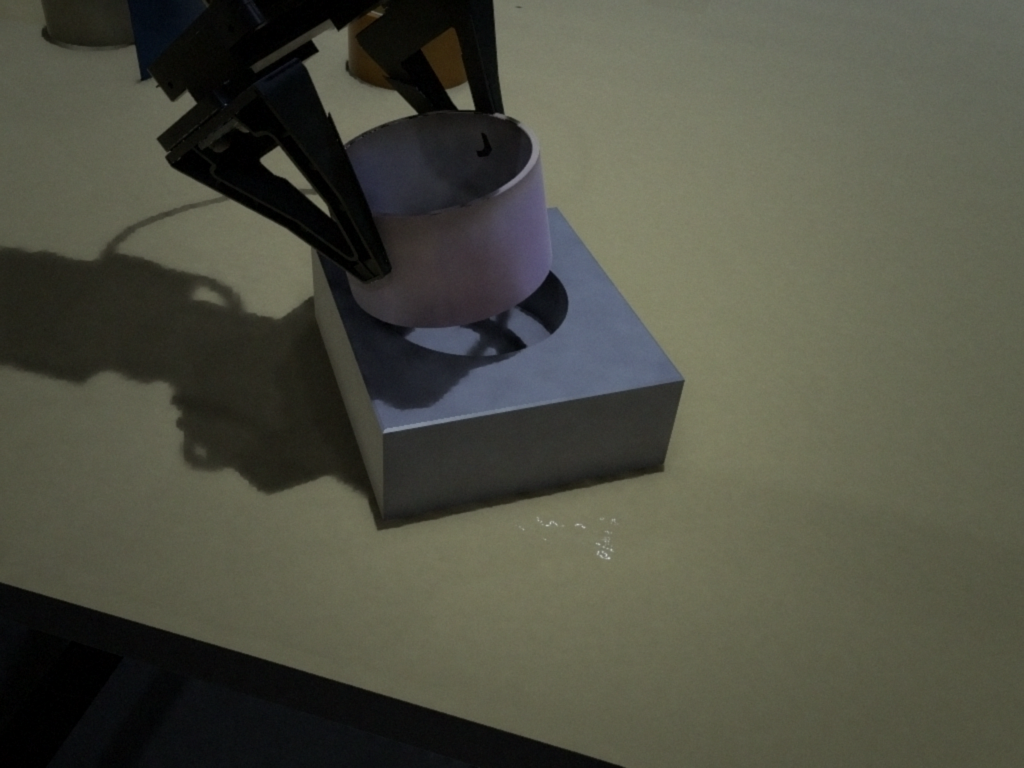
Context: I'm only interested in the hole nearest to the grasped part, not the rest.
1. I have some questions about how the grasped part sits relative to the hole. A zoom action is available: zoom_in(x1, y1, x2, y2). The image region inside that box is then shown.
zoom_in(270, 70, 670, 470)
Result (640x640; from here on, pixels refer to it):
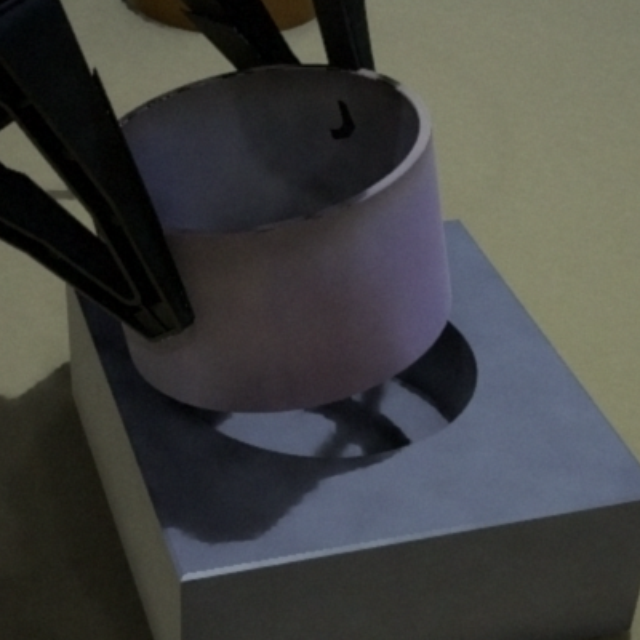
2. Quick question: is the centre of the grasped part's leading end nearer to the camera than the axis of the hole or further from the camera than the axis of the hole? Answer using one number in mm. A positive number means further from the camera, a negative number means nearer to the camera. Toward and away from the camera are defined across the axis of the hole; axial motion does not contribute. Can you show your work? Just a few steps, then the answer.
Lower end at (289,314), hole at (321,359)
Gap along the axis ≈ 18.2 mm
Pushed straight in, it lands at (287,373)
Its miss has a component of 15.6 px nearer to the camera
Scale that way ≈ 2.2 px/mm
Offset = 15.6 / 2.2 = 7.1 mm
=> -7.1
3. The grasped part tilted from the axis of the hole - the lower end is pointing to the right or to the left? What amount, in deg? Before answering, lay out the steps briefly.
Lower end at (289,314)
30 mm back along its center line: (269,210)
If it were straight, that would be at (294,208)
The difference has a component of 25.4 px to the left
At about 4.19 px/mm, that's 25.4 / 4.19 = 6.1 mm
Its upper end leans asin(6.1 / 30) = 12° that way, so its lower end points to the right
=> Right, 12°
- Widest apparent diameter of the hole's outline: 314 px
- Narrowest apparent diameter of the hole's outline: 179 px
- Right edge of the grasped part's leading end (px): (451,296)
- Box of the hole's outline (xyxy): [163, 276, 477, 457]
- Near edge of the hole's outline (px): (317,457)
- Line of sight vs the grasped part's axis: 57°
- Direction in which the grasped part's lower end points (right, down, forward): [0.13, 0.76, 0.64]
